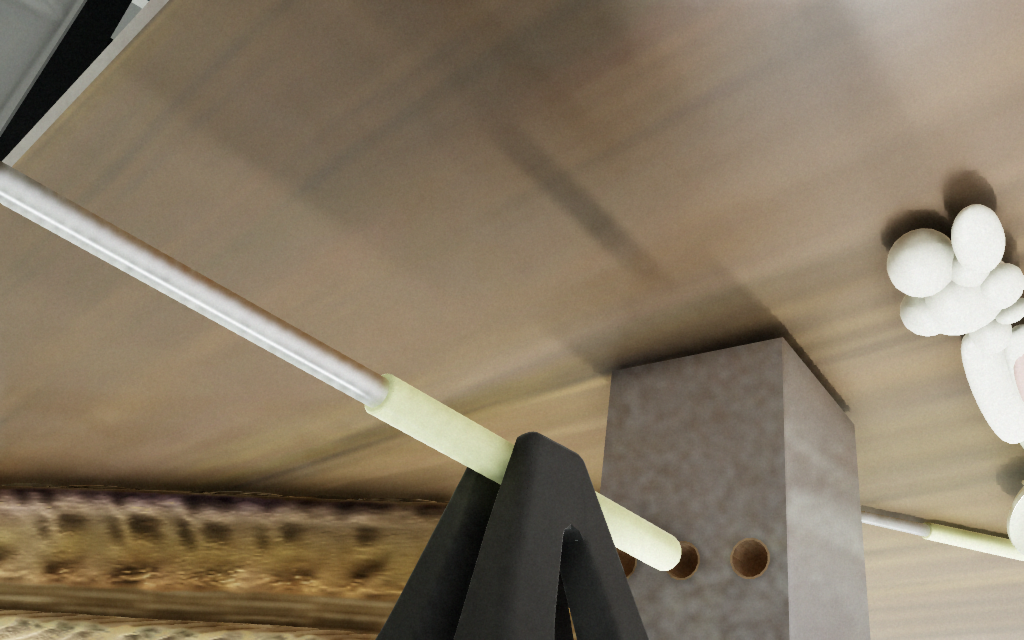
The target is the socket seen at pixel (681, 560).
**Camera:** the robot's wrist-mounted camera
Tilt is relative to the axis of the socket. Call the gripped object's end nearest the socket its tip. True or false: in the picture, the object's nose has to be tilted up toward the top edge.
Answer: False
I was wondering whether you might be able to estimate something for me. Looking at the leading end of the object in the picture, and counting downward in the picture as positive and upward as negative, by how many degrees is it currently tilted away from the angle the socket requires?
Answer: -2°
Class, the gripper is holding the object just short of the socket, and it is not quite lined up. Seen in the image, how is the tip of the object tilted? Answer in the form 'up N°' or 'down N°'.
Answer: up 2°
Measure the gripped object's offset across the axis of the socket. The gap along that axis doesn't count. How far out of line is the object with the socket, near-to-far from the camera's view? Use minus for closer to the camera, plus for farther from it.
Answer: -10 mm
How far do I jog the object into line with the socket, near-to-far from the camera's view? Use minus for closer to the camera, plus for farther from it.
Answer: +10 mm
